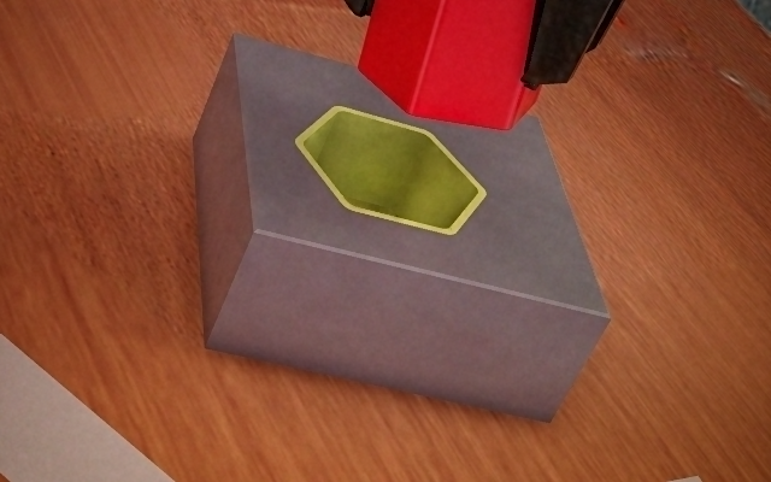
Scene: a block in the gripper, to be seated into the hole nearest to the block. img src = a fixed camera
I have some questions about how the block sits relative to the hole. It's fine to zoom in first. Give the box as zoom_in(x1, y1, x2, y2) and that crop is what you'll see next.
zoom_in(230, 0, 590, 360)
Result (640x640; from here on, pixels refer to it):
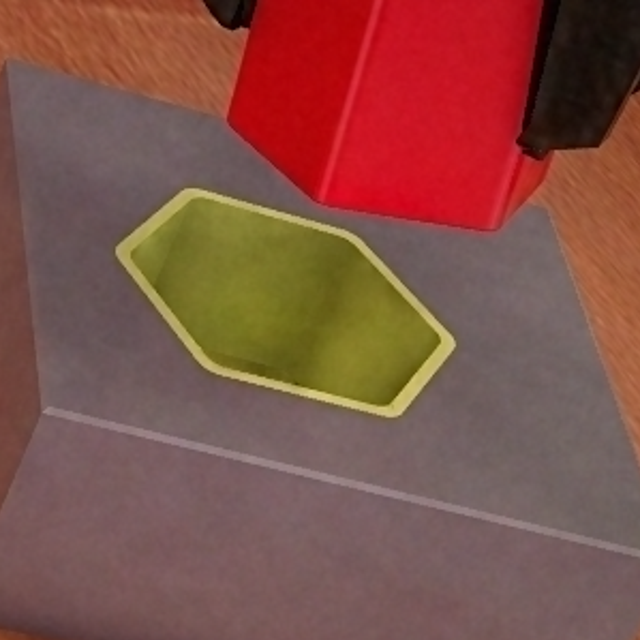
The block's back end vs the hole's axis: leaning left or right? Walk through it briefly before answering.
Leading end at x=383, y=150
10 mm back along its center line: x=404, y=81
If it were straight, that would be at x=414, y=86
The difference has a component of 11.4 px left
At about 7.87 px/mm, that's 11.4 / 7.87 = 1.4 mm
Its back end leans asin(1.4 / 10) = 8° that way, so its leading end points right
Answer: left
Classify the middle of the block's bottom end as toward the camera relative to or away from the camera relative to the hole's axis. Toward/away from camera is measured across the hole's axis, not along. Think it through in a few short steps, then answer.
Leading end at x=383, y=150, hole at x=284, y=298
Gap along the axis ≈ 24.2 mm
Pushed straight in, it lands at x=313, y=299
Its miss has a component of 11.2 px away from the camera
Scale that way ≈ 3.68 px/mm
Offset = 11.2 / 3.68 = 3.0 mm
Answer: away
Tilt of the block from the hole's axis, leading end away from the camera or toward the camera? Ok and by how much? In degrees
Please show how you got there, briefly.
If it were straight, the block would be seen about 64° from end-on
It's seen about 67° from end-on
Its back end leans 67 - 64 = 3° away from the camera, so its leading end points toward the camera
Answer: toward, 3 degrees
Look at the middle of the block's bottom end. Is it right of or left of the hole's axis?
right
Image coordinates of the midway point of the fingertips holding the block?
x=415, y=57
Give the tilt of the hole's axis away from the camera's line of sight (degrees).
61 degrees
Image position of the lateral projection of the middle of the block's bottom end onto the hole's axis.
x=354, y=148
